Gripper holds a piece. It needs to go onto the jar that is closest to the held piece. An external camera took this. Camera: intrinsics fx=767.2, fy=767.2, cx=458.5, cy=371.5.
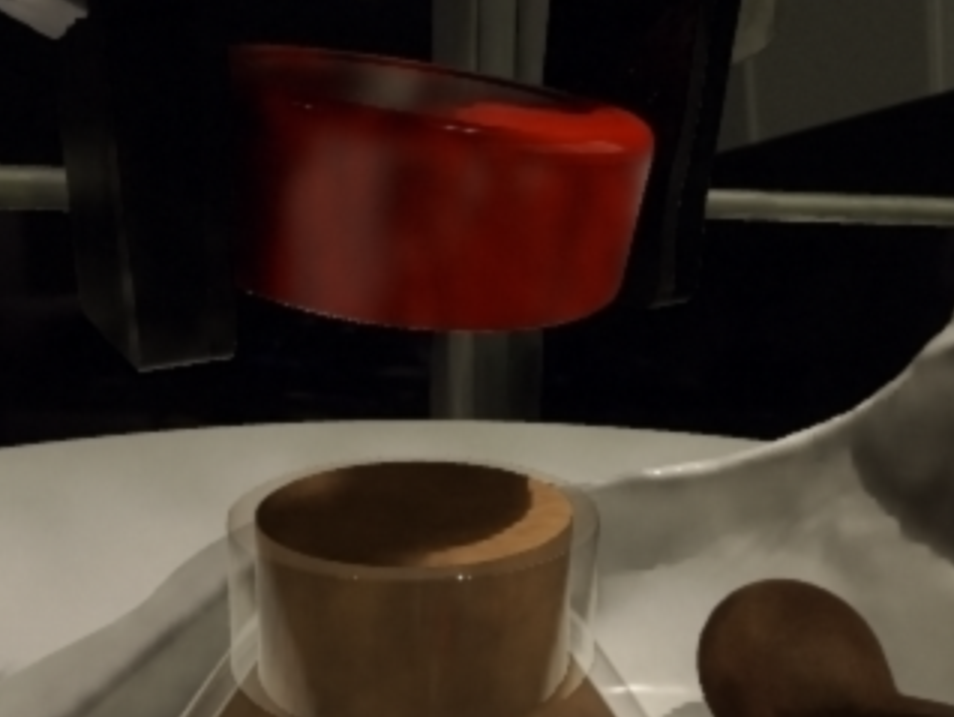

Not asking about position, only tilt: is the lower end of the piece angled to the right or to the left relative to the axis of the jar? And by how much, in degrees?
7° left
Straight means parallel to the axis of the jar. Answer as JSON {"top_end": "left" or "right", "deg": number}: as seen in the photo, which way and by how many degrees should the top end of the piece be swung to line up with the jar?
{"top_end": "left", "deg": 7}
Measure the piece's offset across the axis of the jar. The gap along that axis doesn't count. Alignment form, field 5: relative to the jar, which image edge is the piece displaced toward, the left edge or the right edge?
Left edge
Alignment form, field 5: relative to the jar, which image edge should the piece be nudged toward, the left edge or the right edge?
Right edge
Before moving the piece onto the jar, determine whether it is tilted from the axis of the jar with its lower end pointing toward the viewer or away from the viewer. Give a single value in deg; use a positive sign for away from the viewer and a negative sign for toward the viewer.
17
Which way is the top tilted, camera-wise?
Toward the camera.
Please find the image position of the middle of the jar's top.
(415, 501)
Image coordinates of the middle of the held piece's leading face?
(403, 241)
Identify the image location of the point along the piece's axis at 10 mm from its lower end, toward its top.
(416, 140)
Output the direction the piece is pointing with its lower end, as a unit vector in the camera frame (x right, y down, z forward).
[-0.15, 0.89, 0.44]
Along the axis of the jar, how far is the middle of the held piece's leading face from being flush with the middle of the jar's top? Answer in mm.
27 mm
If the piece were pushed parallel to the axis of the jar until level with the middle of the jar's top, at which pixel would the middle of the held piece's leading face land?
(401, 497)
